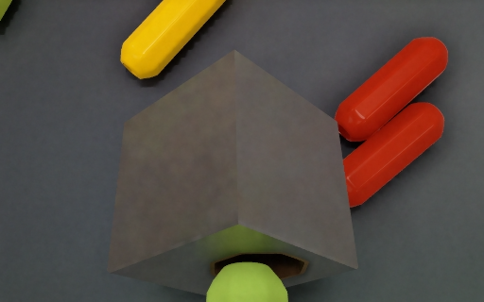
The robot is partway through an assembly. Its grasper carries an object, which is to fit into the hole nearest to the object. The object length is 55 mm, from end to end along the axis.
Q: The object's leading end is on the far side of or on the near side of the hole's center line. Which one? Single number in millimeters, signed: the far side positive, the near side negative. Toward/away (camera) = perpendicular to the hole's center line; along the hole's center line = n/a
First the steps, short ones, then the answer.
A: Leading end at (246, 268), hole at (258, 268)
Gap along the axis ≈ 1.3 mm
Pushed straight in, it lands at (246, 263)
Its miss has a component of 5.7 px to the near side
Scale that way ≈ 1.3 px/mm
Offset = 5.7 / 1.3 = 4.4 mm
Answer: -4.4
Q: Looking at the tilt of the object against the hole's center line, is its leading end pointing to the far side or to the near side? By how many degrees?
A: 0°
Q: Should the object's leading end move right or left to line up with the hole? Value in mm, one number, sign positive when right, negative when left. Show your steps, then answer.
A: Leading end at (246, 268), hole at (258, 268)
Gap along the axis ≈ 1.3 mm
Pushed straight in, it lands at (246, 263)
Its miss has a component of 12.2 px left
Scale that way ≈ 4.25 px/mm
Offset = 12.2 / 4.25 = 2.9 mm
Answer: 2.9
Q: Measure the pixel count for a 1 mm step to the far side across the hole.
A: 1.3
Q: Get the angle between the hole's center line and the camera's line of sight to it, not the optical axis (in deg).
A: 73
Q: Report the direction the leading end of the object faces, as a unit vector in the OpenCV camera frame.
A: [-0.01, -0.86, 0.51]
